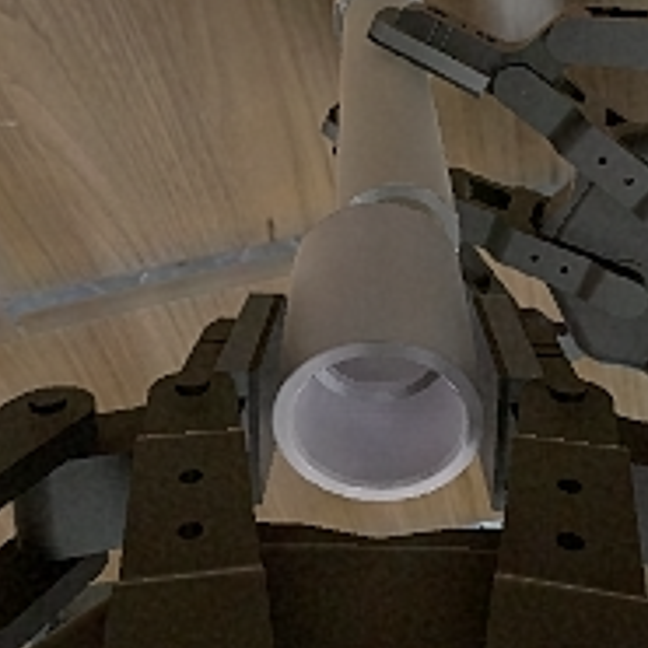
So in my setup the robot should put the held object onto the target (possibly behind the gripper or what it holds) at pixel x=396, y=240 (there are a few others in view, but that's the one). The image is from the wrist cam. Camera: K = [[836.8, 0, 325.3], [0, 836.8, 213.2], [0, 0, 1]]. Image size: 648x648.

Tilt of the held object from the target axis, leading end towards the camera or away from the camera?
away
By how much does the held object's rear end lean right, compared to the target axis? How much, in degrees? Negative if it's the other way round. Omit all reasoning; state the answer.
-1
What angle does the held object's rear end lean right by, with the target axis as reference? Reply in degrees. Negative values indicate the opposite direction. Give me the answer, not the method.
-1
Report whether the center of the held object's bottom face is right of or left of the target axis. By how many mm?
left, 4.5 mm
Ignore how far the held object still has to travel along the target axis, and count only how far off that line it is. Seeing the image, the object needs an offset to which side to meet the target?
The right
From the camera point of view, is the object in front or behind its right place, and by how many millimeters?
Behind, 1.4 mm
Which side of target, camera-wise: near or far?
Far.
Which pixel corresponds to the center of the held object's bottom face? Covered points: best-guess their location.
(376, 274)
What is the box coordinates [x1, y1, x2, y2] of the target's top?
[333, 185, 458, 290]
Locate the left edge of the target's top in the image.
(333, 243)
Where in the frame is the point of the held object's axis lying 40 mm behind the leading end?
(377, 409)
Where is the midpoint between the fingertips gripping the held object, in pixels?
(376, 354)
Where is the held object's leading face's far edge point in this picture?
(380, 340)
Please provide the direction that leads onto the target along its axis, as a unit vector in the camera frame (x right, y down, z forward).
[0.03, -0.51, 0.86]
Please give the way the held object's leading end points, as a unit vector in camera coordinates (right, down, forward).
[0.05, -0.49, 0.87]
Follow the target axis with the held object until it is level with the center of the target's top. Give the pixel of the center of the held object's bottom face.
(375, 246)
